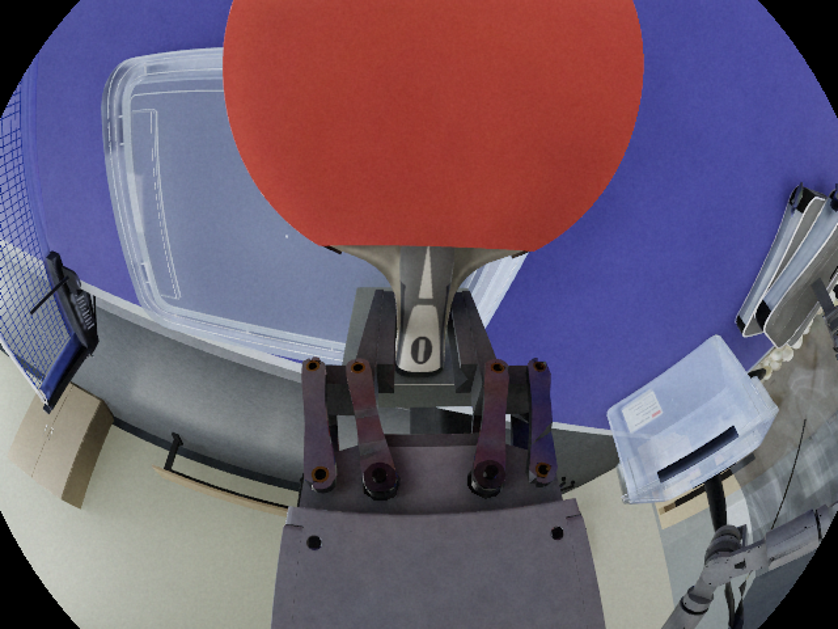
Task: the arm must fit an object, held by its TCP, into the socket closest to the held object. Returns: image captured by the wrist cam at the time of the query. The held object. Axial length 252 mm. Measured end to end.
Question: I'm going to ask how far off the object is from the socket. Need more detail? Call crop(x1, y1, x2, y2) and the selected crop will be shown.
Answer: crop(290, 190, 550, 450)
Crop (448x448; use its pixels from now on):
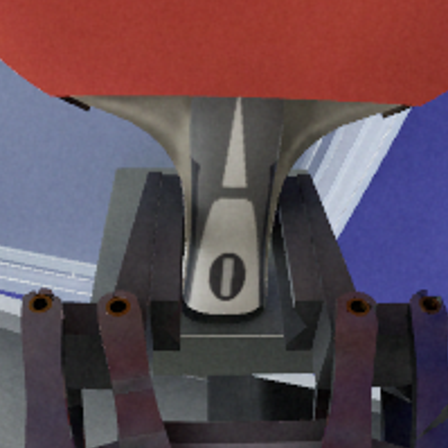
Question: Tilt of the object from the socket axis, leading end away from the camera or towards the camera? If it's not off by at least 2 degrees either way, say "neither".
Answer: away
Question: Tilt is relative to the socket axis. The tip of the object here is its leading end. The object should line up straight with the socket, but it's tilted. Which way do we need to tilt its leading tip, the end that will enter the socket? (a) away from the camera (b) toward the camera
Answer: b
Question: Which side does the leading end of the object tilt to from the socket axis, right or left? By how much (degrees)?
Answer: left, 1 degree
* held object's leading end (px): (223, 289)
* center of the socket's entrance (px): (222, 298)
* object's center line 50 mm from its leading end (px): (229, 207)
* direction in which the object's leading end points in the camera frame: [-0.04, 0.64, 0.77]
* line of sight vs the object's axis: 32 degrees
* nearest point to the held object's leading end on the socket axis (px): (222, 295)
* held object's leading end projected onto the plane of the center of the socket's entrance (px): (223, 292)
